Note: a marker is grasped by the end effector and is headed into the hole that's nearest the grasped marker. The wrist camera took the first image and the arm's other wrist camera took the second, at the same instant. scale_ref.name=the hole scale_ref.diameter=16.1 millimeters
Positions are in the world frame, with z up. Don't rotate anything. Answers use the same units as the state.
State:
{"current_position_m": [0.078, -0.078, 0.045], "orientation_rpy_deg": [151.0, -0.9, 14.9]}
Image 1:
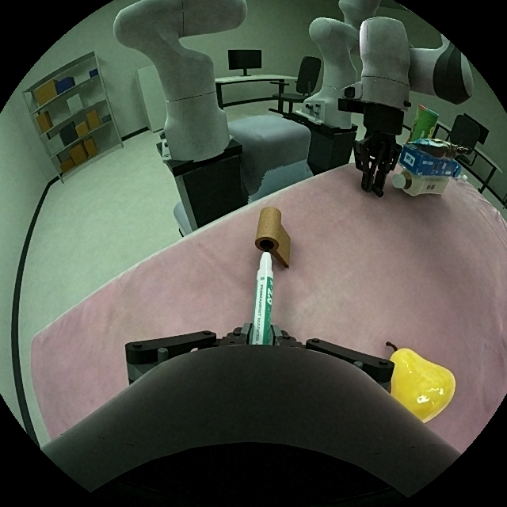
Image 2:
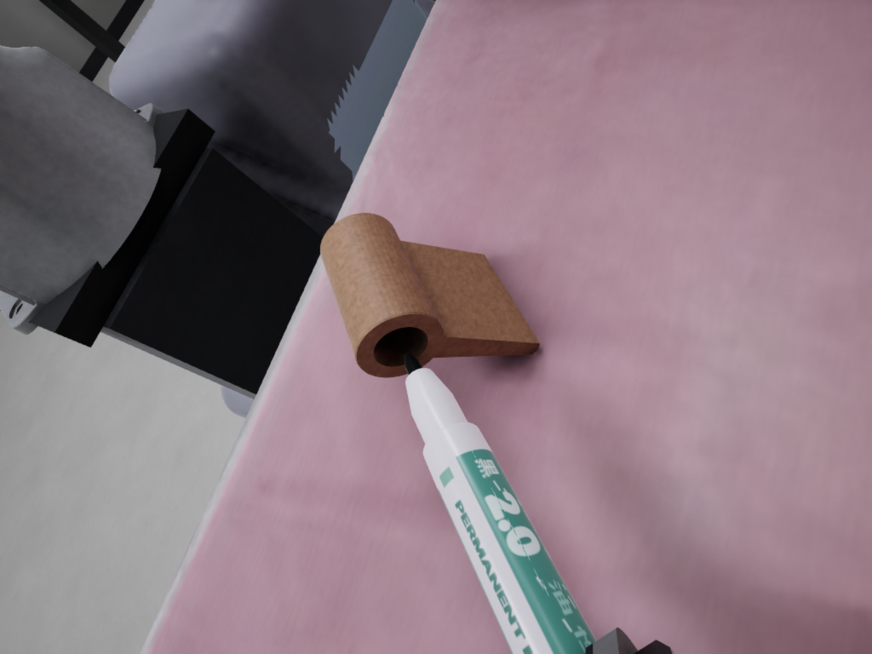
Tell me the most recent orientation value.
[151.0, -0.9, 14.9]
